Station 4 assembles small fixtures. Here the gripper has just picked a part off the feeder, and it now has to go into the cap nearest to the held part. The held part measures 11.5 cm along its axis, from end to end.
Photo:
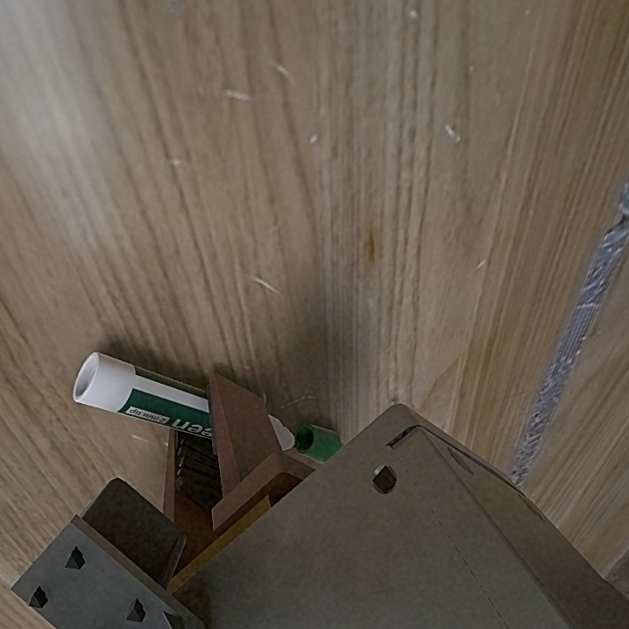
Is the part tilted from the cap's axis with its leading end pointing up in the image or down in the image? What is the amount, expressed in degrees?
1° up
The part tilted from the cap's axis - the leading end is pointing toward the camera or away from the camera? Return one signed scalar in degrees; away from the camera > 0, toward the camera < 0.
6
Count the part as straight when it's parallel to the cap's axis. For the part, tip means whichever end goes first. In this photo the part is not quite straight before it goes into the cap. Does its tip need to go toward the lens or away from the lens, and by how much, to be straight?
Toward the lens, 6°
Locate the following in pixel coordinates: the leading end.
(298,444)
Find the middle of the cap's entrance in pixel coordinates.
(304,438)
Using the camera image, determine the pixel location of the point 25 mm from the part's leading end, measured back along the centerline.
(265,433)
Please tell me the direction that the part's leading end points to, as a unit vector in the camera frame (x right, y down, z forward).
[0.74, 0.40, 0.55]
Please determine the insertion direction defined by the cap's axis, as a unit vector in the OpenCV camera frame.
[0.79, 0.41, 0.46]
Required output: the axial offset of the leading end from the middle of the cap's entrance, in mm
4.5
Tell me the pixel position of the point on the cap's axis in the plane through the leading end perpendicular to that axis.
(298,436)
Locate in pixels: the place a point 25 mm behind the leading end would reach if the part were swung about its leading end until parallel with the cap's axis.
(262,431)
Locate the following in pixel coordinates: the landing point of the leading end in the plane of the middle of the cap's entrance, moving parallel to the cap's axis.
(304,446)
